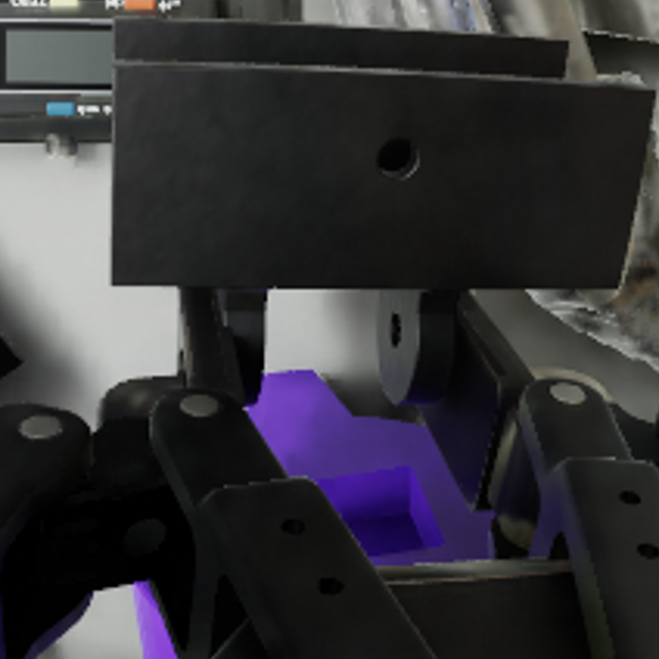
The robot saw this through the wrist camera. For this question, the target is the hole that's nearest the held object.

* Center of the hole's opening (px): (327, 518)
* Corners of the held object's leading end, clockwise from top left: (206, 376), (413, 375), (431, 412), (212, 413)
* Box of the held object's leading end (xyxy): [206, 375, 431, 413]
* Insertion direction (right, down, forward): [0.14, 0.93, 0.33]
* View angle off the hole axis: 53 degrees
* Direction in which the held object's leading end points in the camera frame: [-0.02, 0.93, 0.38]
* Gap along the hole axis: 29 mm
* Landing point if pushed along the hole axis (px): (324, 532)

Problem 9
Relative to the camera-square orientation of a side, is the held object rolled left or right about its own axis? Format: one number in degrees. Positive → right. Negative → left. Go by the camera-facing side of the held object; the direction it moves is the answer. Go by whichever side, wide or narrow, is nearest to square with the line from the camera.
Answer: 14

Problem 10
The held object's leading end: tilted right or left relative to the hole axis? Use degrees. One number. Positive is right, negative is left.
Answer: -9

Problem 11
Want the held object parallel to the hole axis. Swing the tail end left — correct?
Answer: Yes

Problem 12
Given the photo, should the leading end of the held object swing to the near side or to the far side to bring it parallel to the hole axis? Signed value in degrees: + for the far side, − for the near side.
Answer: -1

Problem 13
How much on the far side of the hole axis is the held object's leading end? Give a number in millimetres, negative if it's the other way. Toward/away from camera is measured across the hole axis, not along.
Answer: -4

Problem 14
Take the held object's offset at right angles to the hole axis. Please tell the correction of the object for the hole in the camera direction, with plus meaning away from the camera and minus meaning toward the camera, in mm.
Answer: +4 mm
